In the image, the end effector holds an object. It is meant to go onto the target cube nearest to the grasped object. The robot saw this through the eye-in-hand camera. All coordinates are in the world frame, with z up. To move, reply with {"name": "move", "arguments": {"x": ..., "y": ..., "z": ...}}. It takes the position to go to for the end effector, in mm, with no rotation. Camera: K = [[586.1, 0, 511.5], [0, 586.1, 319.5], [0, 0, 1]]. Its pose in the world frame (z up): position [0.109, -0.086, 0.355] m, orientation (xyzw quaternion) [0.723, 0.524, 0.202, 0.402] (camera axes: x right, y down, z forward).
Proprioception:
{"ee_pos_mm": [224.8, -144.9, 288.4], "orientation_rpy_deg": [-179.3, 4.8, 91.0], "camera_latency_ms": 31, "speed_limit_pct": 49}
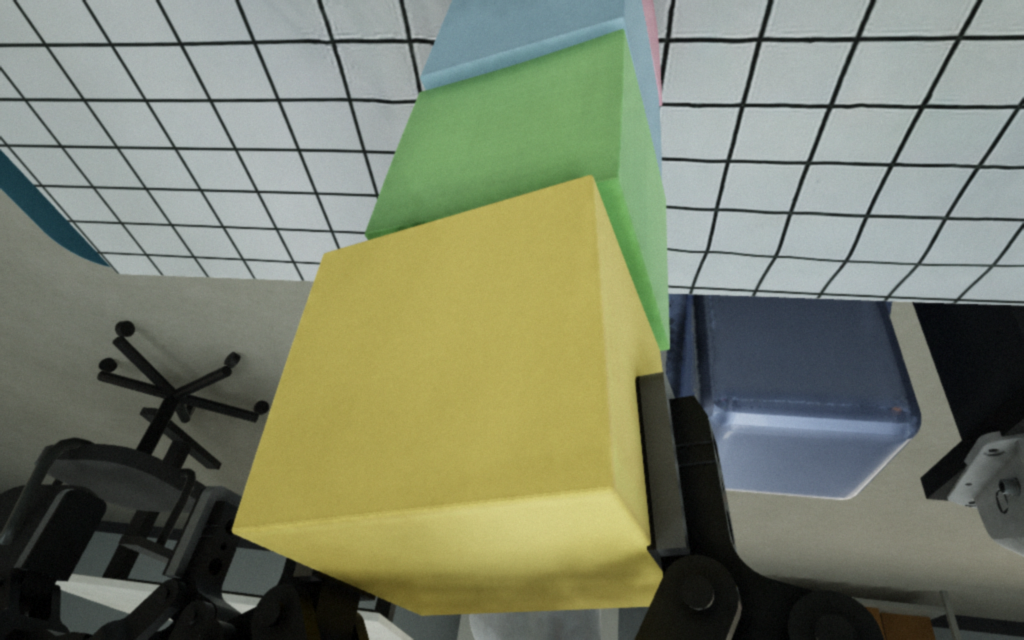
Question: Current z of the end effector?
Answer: 288.4 mm
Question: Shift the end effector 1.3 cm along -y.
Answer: {"name": "move", "arguments": {"x": 224.8, "y": -157.9, "z": 288.4}}
